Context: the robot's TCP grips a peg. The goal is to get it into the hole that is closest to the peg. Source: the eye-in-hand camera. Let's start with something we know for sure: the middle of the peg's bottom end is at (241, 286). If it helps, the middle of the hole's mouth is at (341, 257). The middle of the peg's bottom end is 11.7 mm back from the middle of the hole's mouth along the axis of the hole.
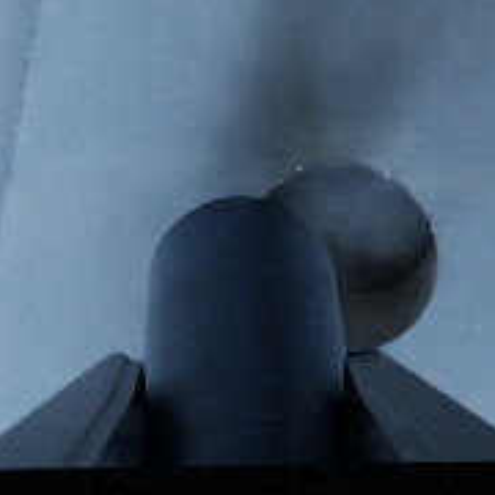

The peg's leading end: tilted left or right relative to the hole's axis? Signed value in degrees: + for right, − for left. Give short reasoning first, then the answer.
Leading end at (241, 286)
30 mm back along its center line: (246, 449)
If it were straight, that would be at (195, 443)
The difference has a component of 51.3 px right
At about 14.19 px/mm, that's 51.3 / 14.19 = 3.6 mm
Its back end leans asin(3.6 / 30) = 7° that way, so its leading end points left
Final answer: -7
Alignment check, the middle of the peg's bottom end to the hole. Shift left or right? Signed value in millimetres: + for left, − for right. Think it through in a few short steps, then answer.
Leading end at (241, 286), hole at (341, 257)
Gap along the axis ≈ 11.7 mm
Pushed straight in, it lands at (255, 238)
Its miss has a component of 87.9 px left
Scale that way ≈ 11.24 px/mm
Offset = 87.9 / 11.24 = 7.8 mm
Final answer: -7.8
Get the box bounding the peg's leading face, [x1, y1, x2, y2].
[147, 194, 335, 378]
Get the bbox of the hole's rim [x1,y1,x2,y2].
[246, 164, 435, 350]
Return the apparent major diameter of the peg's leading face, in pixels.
188 px
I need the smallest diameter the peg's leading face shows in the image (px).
183 px
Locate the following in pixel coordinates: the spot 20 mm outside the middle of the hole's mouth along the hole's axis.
(325, 346)
